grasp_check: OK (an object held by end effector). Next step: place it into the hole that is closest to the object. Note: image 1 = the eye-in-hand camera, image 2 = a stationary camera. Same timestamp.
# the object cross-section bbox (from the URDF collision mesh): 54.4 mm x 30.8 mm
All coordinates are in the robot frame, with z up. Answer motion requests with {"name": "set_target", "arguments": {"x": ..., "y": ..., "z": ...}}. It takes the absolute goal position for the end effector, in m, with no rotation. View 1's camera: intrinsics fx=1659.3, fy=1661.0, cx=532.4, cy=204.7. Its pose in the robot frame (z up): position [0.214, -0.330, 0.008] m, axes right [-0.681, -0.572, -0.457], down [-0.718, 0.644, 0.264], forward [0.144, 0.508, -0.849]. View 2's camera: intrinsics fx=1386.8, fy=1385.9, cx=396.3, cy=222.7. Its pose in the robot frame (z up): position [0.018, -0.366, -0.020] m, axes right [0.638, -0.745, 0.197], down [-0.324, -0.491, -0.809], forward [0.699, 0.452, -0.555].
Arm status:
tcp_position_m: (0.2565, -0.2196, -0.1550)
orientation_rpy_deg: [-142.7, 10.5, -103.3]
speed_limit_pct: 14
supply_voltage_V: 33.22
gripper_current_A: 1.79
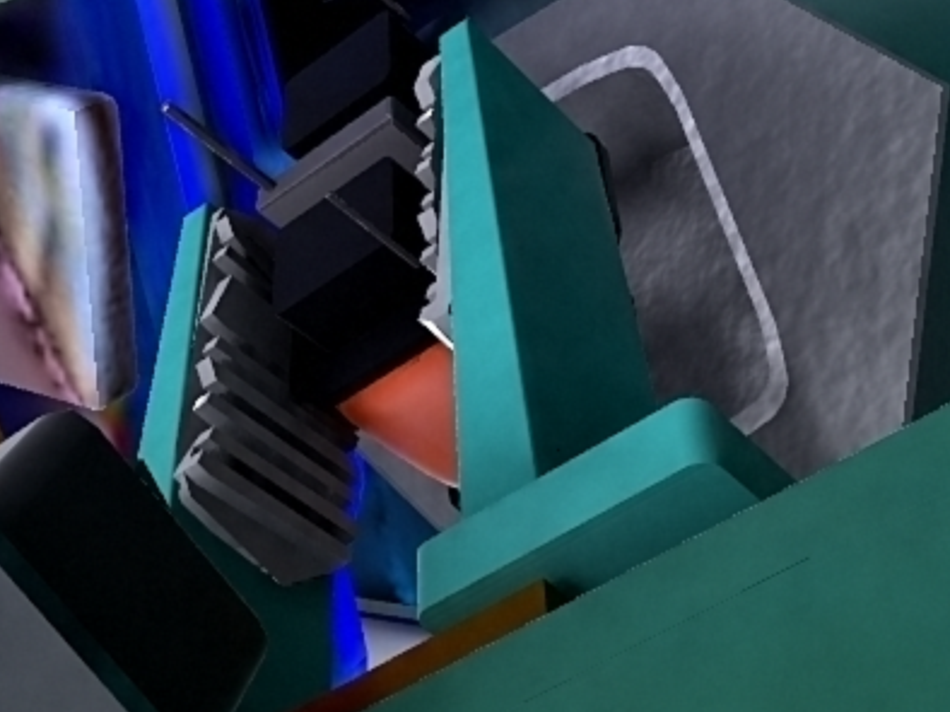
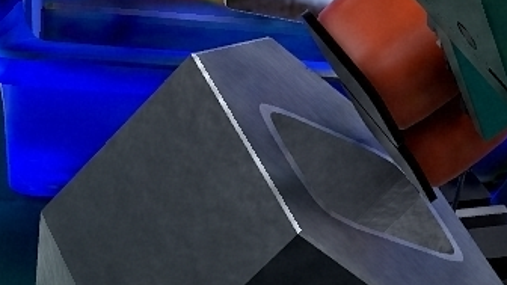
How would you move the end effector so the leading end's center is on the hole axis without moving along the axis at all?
{"name": "set_target", "arguments": {"x": 0.2612, "y": -0.2282, "z": -0.1610}}

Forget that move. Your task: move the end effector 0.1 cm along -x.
{"name": "set_target", "arguments": {"x": 0.2555, "y": -0.2196, "z": -0.1550}}
